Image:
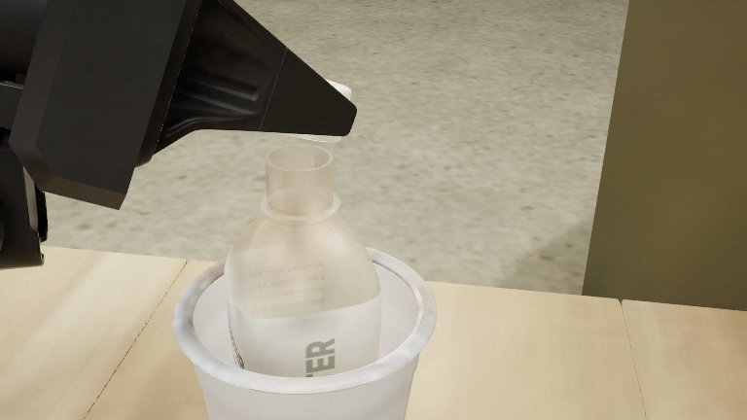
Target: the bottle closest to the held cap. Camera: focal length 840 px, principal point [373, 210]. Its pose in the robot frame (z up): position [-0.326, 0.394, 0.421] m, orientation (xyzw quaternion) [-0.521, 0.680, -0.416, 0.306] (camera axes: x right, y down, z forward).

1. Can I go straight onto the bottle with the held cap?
Not yet. Tilt the held cap's tail end 14 degrees to the left and 14 degrees toward the viewer, pivoting on its lower end. Then push it straight on.
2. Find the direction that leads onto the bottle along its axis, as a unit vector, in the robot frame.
[0.00, 0.00, -1.00]
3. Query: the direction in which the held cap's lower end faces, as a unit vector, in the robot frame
[-0.18, 0.28, -0.94]
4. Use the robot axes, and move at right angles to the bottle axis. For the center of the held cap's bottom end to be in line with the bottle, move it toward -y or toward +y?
-y
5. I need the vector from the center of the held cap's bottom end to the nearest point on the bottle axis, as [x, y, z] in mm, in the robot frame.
[-0.4, -0.7, 0.0]
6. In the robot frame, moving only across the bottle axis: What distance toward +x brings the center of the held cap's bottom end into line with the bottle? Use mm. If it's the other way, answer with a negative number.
0
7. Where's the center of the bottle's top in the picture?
[299, 157]
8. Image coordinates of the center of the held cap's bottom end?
[296, 130]
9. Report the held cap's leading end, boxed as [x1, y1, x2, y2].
[251, 118, 340, 142]
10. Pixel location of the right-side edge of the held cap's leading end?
[340, 140]
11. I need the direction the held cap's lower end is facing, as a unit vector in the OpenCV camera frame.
[-0.24, 0.95, 0.22]
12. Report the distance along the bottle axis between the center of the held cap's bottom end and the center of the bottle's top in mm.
10 mm
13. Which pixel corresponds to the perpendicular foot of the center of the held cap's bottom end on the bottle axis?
[298, 130]
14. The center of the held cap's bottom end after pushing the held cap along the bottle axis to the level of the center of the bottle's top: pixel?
[297, 156]
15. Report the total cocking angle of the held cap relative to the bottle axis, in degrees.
19
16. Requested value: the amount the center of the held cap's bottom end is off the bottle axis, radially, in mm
1
